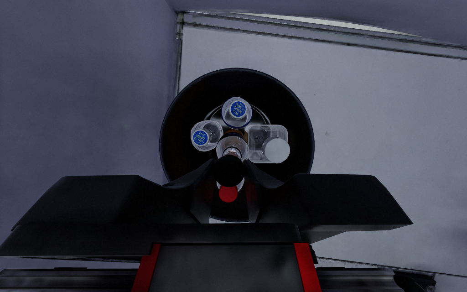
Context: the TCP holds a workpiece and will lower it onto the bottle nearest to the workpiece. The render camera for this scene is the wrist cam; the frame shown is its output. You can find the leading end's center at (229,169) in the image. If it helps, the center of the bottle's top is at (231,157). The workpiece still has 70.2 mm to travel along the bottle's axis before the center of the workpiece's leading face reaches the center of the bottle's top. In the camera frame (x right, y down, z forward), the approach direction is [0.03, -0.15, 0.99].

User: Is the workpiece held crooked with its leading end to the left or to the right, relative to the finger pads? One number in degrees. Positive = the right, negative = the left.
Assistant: 0
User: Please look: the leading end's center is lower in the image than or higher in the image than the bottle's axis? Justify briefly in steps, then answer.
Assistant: Leading end at (229,169), bottle at (231,157)
Gap along the axis ≈ 70.2 mm
Pushed straight on, it lands at (232,155)
Its miss has a component of 2.9 px toward the top of the picture
Scale that way ≈ 0.66 px/mm
Offset = 2.9 / 0.66 = 4.4 mm
Final answer: Higher
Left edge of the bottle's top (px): (223,157)
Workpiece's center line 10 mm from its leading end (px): (229,170)
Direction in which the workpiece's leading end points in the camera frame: [0.00, 0.06, 1.00]
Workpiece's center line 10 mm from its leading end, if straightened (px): (228,173)
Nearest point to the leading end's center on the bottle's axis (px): (228,173)
